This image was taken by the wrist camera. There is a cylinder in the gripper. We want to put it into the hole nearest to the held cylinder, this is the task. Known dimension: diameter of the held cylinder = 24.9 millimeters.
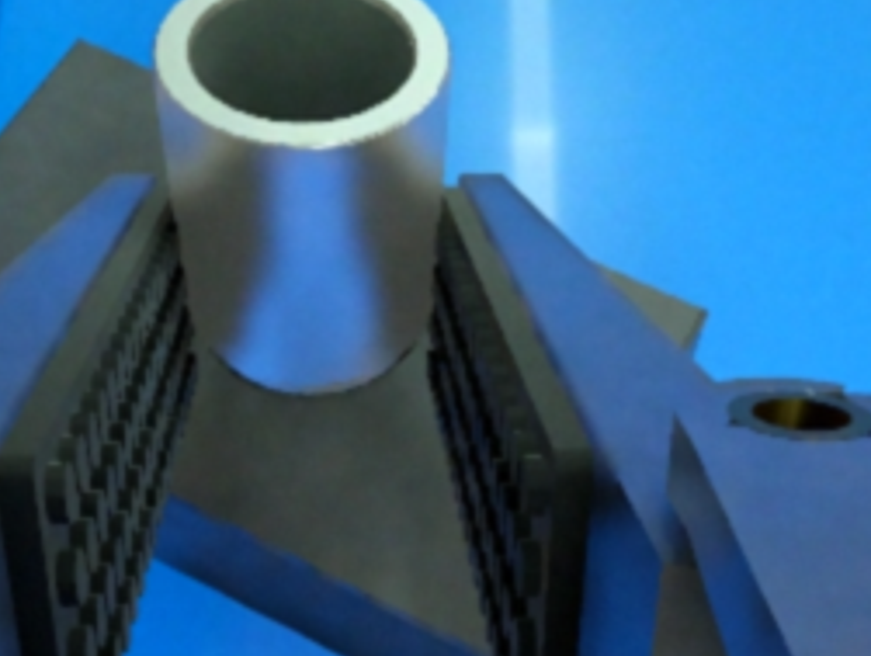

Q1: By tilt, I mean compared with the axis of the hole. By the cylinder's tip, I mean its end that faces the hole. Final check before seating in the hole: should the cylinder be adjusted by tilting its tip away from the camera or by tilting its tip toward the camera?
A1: It should be adjusted by tilting its tip 9° away from the camera.
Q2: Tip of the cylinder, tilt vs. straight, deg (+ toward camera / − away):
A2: 9°
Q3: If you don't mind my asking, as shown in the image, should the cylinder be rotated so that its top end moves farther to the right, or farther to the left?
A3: Its top end should move 4° farther to the left.
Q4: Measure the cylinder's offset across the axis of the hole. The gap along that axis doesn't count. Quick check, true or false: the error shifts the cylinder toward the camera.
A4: True
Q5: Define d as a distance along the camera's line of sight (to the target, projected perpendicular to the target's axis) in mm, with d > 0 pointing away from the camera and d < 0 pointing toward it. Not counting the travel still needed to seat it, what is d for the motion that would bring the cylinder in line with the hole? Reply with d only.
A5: 12
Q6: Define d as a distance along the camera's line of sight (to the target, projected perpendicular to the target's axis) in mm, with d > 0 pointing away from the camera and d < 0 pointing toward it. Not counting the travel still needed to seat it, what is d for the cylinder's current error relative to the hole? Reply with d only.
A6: -12
